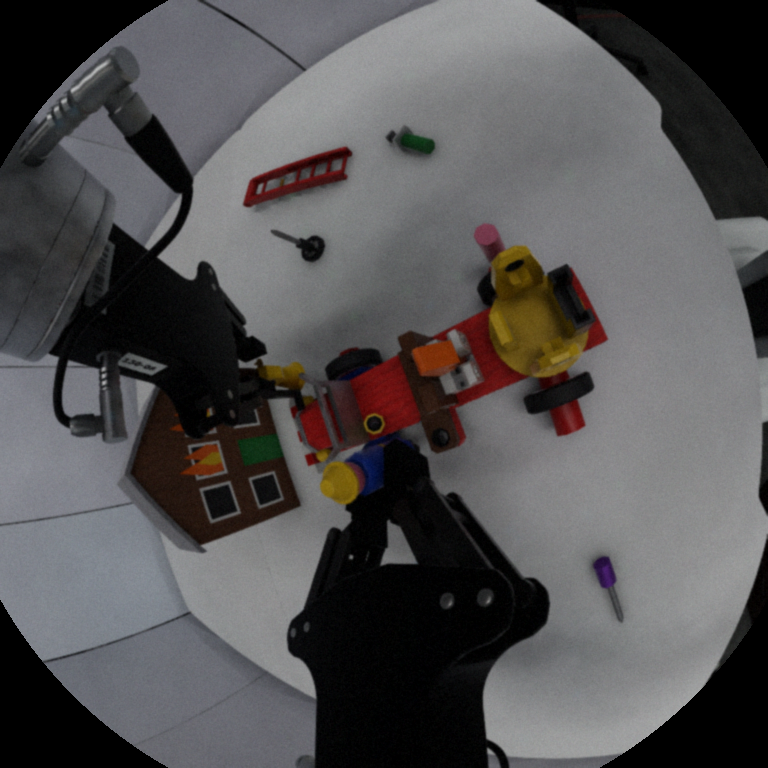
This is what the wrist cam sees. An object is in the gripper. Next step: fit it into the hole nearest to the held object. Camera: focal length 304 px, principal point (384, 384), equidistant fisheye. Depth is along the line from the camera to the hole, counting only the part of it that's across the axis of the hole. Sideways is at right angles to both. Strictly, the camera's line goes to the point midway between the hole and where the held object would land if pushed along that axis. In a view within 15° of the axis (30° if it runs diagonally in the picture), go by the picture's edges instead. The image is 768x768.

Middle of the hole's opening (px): (440, 437)
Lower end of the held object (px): (416, 448)
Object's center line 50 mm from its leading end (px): (358, 475)
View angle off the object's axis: 27.9°
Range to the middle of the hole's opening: 19.3 cm
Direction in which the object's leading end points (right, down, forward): [0.52, -0.01, 0.86]
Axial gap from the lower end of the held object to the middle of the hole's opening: 40 mm
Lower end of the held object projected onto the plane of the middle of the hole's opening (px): (442, 435)
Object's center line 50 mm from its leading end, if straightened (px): (359, 475)

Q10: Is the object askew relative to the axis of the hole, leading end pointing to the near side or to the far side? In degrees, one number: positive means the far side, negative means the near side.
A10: -0.4
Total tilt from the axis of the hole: 0.7°
